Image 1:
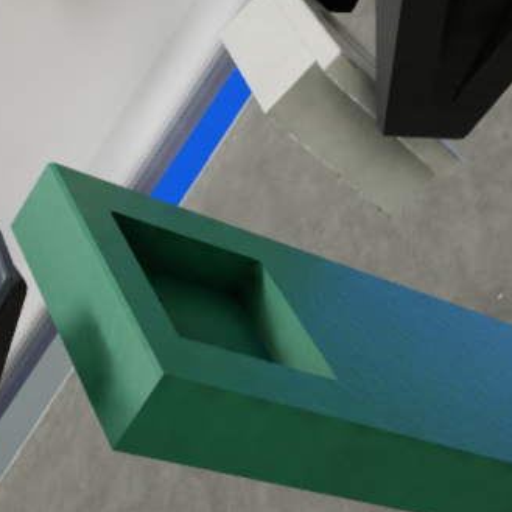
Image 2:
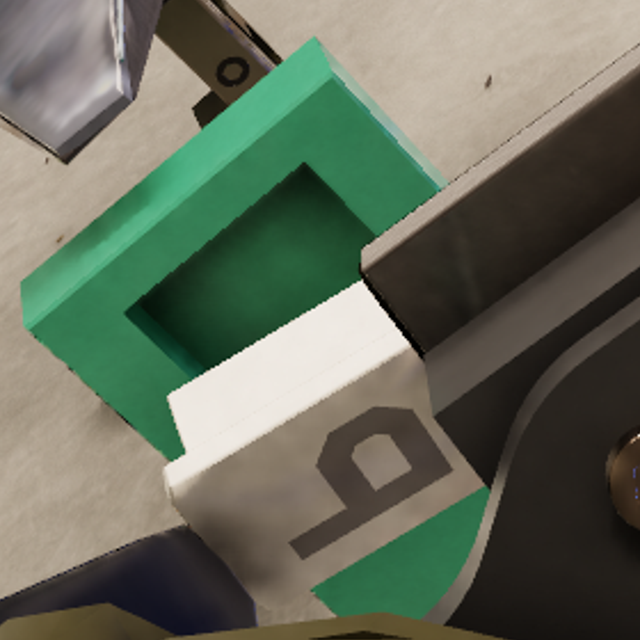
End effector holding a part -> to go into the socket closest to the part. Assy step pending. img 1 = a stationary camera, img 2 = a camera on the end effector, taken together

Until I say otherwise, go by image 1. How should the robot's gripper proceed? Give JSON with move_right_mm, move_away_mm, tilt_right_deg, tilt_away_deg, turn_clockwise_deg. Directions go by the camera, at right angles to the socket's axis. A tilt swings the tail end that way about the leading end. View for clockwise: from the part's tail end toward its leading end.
{"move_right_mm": 3.5, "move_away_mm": 0.9, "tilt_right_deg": -10, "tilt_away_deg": -7, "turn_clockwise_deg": -10}
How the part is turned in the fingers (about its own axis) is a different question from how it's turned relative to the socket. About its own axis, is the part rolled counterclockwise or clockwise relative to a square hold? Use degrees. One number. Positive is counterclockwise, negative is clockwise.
-7
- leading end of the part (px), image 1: x=303, y=125
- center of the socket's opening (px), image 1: x=223, y=294
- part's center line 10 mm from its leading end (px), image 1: x=361, y=65
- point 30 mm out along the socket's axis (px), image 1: x=354, y=101
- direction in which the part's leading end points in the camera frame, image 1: [-0.69, 0.69, 0.21]
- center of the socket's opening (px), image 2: x=285, y=310
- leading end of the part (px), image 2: x=316, y=400
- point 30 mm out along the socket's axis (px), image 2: x=336, y=461
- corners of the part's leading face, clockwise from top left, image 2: x=165, y=394, x=370, y=272, x=458, y=406, x=265, y=520
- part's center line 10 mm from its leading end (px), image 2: x=347, y=470
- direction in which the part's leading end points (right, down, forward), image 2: [-0.27, -0.49, 0.82]
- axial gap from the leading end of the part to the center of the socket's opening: 24.3 mm
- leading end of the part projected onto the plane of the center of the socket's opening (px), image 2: x=276, y=283
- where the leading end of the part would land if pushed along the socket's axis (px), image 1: x=198, y=282
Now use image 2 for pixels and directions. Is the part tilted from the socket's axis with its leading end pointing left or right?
left
